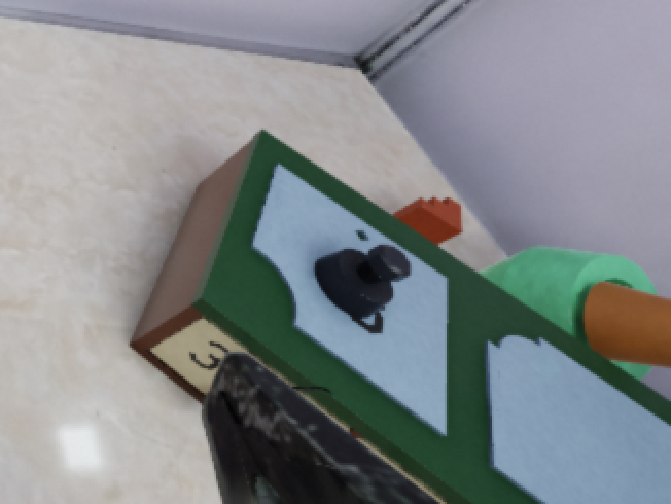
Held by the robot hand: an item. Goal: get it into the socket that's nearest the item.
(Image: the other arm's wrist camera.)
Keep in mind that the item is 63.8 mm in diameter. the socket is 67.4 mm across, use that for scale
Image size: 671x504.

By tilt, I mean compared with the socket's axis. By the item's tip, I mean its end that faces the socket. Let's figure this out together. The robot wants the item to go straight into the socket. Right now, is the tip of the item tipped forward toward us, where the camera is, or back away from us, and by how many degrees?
Forward toward us, 8 degrees.
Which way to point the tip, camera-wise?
Away from the camera.
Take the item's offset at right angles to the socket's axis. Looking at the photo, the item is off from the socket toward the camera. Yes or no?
Yes
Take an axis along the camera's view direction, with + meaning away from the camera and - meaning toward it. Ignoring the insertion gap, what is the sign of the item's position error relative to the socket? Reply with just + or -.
-
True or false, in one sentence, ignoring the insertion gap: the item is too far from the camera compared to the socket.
False, it is not too far from the camera.
